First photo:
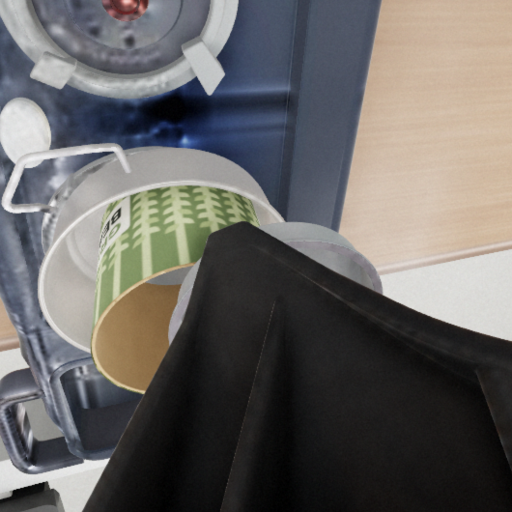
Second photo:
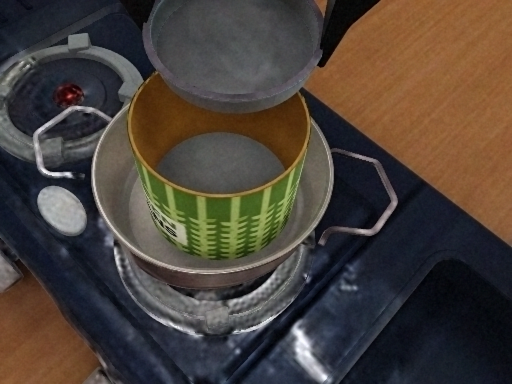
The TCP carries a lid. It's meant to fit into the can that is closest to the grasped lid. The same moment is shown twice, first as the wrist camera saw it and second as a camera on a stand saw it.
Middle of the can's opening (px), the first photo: (195, 333)
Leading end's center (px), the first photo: (273, 293)
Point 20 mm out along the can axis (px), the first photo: (204, 394)
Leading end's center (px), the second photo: (235, 49)
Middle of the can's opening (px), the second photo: (220, 118)
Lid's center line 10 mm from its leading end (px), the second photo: (235, 28)
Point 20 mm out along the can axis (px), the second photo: (220, 77)
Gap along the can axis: 4 mm
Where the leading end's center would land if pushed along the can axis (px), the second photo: (235, 57)
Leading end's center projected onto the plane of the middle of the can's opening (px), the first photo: (269, 283)

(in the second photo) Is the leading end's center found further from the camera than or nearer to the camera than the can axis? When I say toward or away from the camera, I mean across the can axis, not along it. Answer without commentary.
Further

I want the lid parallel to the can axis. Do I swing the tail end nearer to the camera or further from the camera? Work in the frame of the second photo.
Further

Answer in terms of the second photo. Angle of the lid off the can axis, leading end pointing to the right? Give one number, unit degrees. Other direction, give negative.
2

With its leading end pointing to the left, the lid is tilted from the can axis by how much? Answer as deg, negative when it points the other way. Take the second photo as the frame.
-2

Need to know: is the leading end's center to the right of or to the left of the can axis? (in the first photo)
Right
